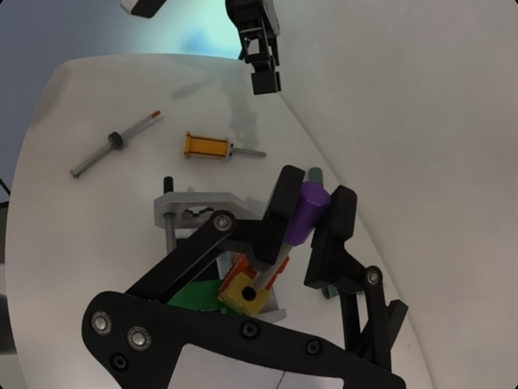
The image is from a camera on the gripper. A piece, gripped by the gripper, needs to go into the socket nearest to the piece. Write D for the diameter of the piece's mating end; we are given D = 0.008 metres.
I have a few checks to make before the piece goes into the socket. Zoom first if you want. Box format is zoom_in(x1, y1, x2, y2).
zoom_in(210, 240, 310, 340)
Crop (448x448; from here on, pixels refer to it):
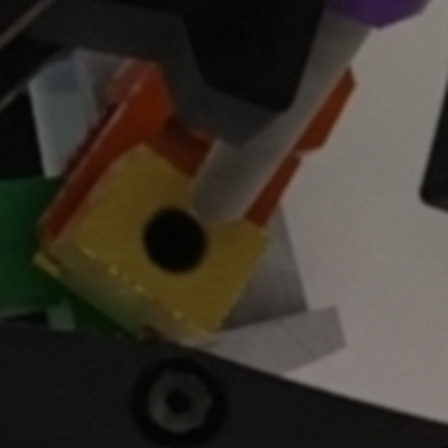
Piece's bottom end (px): [211, 208]
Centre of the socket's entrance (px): [175, 240]
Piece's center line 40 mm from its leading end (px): [316, 43]
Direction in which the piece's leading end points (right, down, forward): [-0.28, 0.73, 0.62]
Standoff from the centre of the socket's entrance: 7.6 mm
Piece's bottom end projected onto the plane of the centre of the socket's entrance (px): [191, 217]
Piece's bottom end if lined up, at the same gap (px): [194, 232]

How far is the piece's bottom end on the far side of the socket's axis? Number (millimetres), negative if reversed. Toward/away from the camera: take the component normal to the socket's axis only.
3.7

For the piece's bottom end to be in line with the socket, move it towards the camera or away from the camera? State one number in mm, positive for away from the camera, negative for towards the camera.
-3.7
